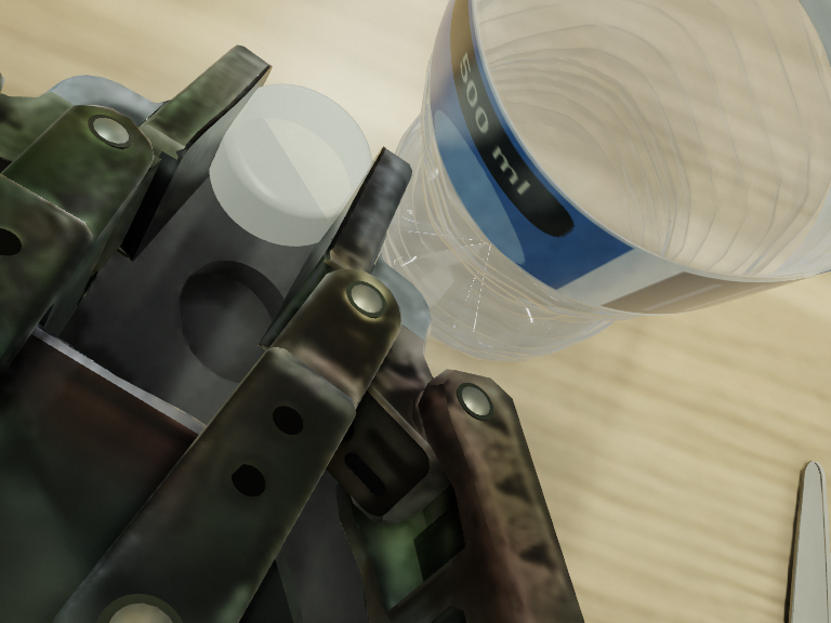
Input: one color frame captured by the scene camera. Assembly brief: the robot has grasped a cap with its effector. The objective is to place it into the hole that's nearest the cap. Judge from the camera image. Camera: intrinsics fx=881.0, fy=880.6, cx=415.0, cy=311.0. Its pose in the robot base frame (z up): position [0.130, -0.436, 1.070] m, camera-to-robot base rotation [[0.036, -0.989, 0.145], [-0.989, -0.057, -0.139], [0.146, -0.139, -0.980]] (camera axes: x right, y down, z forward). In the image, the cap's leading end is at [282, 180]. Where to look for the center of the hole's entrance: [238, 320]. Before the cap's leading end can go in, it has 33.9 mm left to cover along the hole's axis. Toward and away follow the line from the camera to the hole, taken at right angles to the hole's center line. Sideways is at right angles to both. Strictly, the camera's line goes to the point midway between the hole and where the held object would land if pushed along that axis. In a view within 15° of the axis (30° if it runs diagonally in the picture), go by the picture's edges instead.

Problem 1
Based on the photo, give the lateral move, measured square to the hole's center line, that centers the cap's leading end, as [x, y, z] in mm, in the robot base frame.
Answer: [-12.1, -10.3, -2.8]
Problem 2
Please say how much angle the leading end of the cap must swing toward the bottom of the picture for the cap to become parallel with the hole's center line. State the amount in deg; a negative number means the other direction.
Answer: -11
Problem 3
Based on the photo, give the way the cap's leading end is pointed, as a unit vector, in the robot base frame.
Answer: [-0.28, 0.29, -0.92]
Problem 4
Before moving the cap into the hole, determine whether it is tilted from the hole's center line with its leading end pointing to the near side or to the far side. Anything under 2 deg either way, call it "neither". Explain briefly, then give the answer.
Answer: Leading end at [282, 180]
10 mm back along its center line: [301, 149]
If it were straight, that would be at [315, 153]
The difference has a component of 7.7 px to the near side
At about 4.17 px/mm, that's 7.7 / 4.17 = 1.8 mm
Its back end leans asin(1.8 / 10) = 10° that way, so its leading end points to the far side
Answer: far side
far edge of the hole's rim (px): [278, 289]
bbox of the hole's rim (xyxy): [178, 260, 293, 383]
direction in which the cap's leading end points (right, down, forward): [-0.43, 0.39, 0.82]
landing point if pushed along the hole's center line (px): [189, 255]
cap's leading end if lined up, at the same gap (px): [337, 256]
